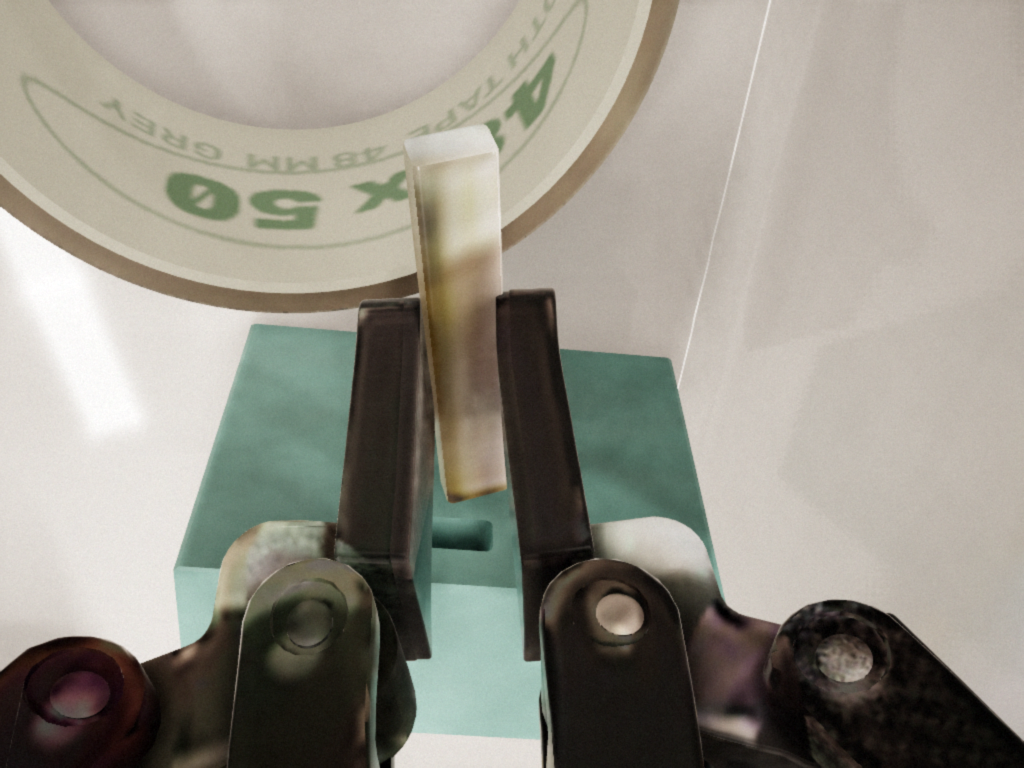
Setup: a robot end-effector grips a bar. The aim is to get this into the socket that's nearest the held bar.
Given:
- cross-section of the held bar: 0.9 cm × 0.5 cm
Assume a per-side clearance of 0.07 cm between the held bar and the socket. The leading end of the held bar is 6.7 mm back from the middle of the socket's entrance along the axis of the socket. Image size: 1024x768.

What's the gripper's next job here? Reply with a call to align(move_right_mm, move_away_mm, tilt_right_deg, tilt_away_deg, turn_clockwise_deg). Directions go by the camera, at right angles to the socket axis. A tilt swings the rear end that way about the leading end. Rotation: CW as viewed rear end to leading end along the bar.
align(-1.8, -3.3, 6, 14, 17)

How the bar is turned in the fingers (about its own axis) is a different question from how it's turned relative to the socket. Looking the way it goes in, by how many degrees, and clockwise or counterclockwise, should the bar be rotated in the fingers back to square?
It should be rotated 15° clockwise back to square.

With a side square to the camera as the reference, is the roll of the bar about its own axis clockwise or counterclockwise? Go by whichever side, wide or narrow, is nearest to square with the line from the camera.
Counterclockwise

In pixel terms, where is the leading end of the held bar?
[474, 484]

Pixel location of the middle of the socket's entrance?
[456, 533]

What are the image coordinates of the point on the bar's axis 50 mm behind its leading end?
[455, 213]

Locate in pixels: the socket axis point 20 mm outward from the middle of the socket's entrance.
[468, 422]

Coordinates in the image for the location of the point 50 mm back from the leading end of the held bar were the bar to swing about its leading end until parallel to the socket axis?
[514, 154]
